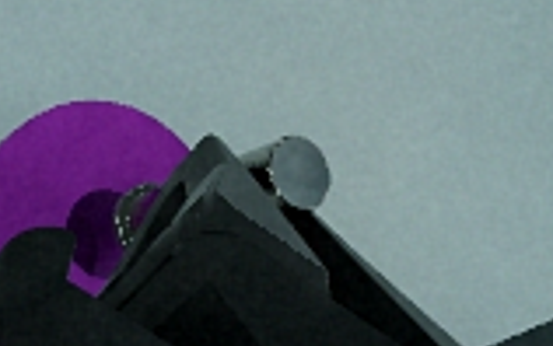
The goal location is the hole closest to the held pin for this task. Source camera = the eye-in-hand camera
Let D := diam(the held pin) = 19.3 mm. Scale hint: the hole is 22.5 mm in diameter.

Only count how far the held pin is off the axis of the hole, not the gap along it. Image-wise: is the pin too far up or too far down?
Too far down
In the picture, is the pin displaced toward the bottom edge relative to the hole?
Yes
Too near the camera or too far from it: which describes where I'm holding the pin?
Too far from it.
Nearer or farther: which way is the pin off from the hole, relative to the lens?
Farther
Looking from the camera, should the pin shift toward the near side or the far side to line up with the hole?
Near side
